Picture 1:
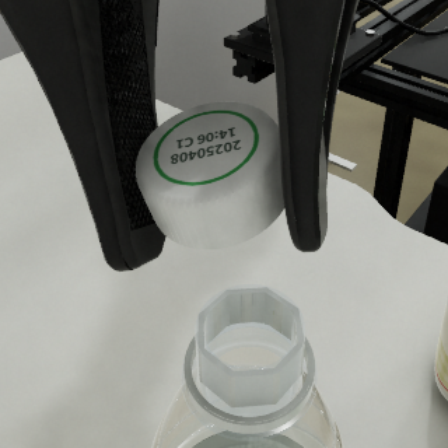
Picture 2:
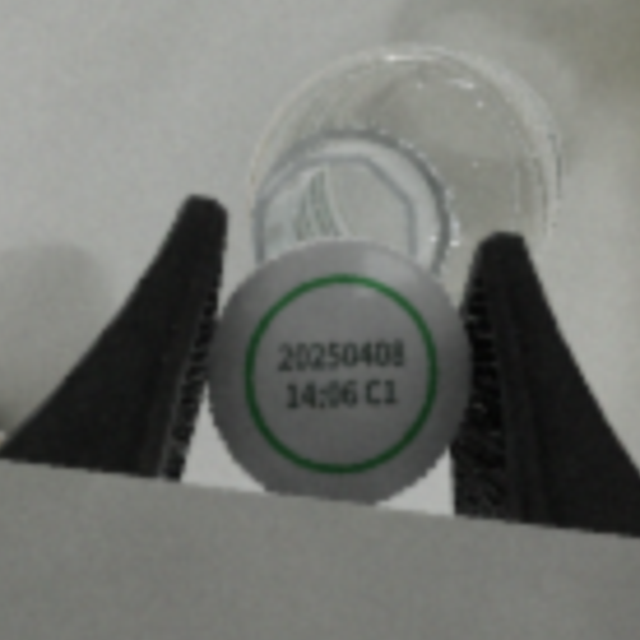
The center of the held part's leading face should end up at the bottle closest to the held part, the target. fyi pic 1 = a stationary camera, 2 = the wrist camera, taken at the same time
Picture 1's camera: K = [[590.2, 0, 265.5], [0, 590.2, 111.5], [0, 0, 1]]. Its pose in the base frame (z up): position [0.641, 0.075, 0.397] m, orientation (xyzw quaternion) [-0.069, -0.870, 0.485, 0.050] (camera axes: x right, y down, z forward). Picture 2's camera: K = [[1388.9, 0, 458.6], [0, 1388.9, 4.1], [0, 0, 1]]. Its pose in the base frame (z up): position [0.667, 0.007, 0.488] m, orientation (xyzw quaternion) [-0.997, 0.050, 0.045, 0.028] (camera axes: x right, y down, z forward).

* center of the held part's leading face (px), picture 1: [222, 192]
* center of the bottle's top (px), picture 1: [250, 326]
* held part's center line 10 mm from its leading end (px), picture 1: [211, 160]
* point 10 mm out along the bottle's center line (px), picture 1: [250, 296]
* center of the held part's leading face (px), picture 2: [335, 362]
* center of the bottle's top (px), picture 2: [334, 237]
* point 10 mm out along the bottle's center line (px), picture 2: [321, 245]
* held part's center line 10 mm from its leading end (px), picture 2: [340, 370]
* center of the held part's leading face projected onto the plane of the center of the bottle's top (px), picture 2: [372, 321]
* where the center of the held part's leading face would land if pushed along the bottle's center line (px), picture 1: [224, 286]

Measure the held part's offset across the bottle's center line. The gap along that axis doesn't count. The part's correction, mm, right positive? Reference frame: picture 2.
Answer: -6 mm

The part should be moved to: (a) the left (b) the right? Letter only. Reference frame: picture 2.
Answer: a

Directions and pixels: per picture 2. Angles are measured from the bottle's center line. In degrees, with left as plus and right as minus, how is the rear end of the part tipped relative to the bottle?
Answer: -13.0°

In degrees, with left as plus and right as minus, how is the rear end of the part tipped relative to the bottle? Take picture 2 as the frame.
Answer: -13.0°

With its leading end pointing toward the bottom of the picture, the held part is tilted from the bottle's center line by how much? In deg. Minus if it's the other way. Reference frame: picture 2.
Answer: 6.6

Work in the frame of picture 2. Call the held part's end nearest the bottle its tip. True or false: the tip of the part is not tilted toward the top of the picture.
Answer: True

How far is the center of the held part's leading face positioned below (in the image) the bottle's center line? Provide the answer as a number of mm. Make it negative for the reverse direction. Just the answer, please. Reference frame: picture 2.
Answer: 12

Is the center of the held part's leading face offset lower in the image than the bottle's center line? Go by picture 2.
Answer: yes

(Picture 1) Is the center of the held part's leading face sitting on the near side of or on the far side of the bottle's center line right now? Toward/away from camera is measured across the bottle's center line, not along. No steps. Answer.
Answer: far side

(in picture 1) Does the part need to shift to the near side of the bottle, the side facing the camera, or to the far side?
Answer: near
